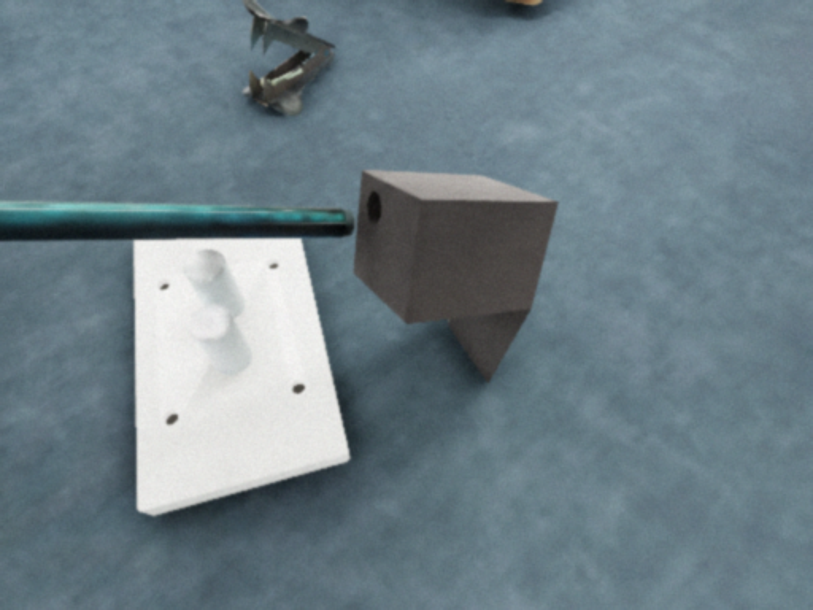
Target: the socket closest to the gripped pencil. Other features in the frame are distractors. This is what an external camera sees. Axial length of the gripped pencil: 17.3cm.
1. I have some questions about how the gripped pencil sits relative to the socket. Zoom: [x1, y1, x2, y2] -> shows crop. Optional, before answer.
[250, 100, 450, 300]
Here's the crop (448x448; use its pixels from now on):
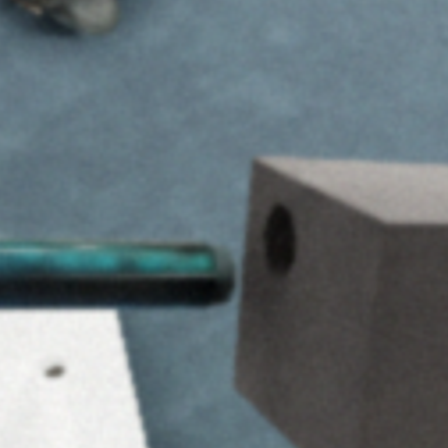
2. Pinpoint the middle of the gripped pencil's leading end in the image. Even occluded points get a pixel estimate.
(228, 275)
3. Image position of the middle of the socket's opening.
(279, 242)
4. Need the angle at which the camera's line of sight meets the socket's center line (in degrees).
65 deg
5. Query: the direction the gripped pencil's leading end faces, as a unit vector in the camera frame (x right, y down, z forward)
[0.87, -0.08, 0.49]
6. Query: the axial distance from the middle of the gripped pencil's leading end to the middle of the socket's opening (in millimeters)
3 mm
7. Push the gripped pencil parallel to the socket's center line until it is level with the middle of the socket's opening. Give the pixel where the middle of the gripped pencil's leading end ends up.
(254, 275)
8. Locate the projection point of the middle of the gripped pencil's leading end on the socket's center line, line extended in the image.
(252, 242)
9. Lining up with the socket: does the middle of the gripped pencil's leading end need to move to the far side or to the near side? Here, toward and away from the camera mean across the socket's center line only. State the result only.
near side
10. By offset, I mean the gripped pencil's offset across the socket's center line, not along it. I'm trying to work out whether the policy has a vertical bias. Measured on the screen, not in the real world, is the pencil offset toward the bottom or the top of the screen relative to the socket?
Bottom
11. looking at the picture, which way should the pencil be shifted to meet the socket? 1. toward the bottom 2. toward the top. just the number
2
